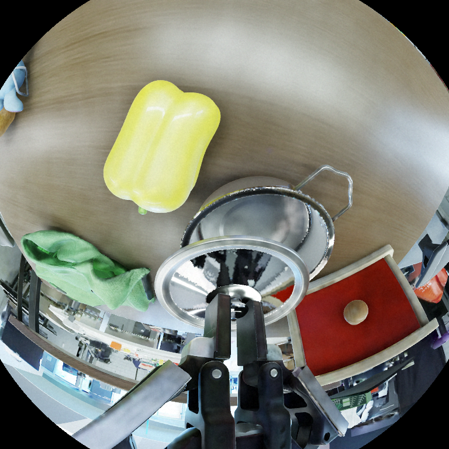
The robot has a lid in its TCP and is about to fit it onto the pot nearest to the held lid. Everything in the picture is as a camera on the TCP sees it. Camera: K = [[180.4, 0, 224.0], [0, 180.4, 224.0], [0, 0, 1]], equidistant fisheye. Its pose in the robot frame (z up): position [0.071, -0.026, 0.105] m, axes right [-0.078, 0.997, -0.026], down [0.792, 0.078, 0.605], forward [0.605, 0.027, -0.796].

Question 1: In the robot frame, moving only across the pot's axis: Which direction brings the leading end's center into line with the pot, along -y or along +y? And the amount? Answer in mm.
15.2 mm +y
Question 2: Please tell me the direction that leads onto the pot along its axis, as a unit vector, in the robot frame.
[0.00, 0.00, -1.00]
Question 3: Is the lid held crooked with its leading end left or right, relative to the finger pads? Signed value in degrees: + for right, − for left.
+0.2
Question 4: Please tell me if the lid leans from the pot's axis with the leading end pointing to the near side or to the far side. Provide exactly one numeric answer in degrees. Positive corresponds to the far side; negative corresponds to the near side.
+5.1
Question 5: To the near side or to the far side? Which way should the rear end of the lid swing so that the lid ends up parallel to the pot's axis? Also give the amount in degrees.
5.1° to the far side
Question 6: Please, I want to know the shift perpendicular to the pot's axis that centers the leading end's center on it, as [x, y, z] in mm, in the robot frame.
[-18.8, 15.2, 0.0]
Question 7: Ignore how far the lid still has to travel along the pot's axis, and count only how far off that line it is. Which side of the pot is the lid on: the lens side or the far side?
the far side
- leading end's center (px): (233, 296)
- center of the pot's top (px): (260, 260)
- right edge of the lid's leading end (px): (297, 286)
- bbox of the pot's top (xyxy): [179, 187, 335, 299]
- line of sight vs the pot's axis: 49.6°
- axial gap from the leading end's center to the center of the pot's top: 15.0 mm
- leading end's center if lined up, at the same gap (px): (263, 280)
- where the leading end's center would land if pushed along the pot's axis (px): (232, 277)
